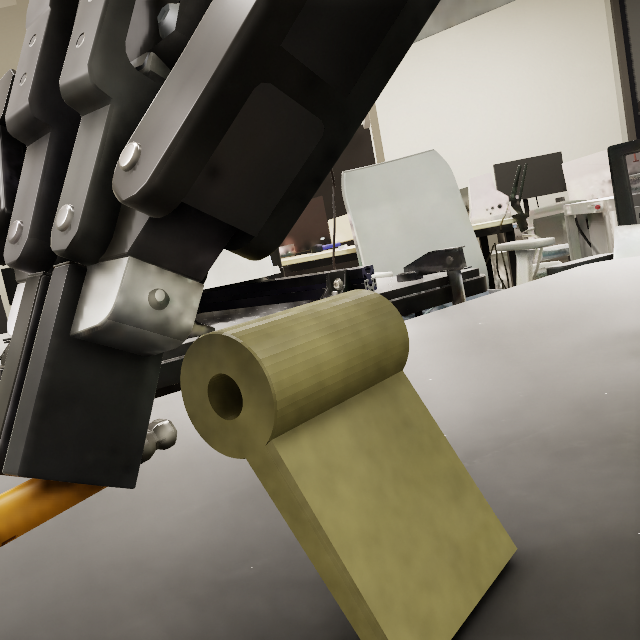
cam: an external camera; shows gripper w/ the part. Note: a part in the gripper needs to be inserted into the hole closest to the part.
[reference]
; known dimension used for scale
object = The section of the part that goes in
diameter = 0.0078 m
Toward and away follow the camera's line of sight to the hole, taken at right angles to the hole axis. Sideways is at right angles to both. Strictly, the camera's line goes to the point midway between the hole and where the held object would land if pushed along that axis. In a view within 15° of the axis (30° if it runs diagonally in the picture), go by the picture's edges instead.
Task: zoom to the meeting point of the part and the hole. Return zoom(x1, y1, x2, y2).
zoom(100, 330, 260, 490)
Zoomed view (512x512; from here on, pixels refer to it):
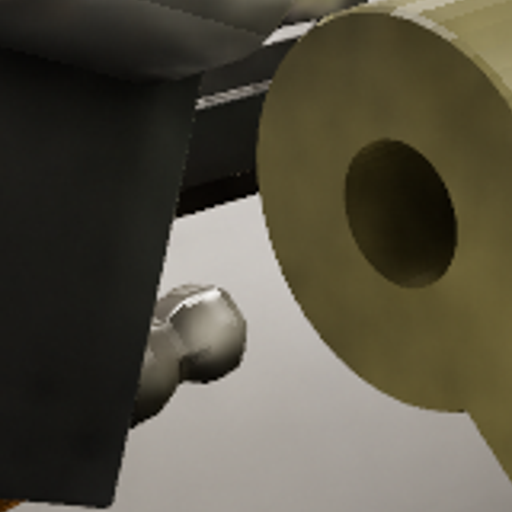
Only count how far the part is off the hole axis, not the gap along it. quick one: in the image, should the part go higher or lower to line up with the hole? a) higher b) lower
a
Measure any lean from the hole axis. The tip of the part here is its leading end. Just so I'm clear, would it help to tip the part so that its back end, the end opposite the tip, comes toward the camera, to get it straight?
Yes
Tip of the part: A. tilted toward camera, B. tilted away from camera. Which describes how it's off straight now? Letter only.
A
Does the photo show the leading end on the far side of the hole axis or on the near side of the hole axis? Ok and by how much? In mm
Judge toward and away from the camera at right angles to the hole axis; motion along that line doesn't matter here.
0.9 mm to the far side
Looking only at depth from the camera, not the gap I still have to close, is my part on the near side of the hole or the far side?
It's on the far side.
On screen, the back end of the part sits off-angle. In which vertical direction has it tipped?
Down
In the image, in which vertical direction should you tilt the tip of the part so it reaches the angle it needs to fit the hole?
Down
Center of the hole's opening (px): (399, 214)
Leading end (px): (225, 318)
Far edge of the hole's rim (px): (352, 234)
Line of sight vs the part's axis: 60°
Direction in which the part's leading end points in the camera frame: [0.63, -0.30, 0.72]
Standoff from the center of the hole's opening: 15.9 mm
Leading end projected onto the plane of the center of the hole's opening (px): (401, 242)
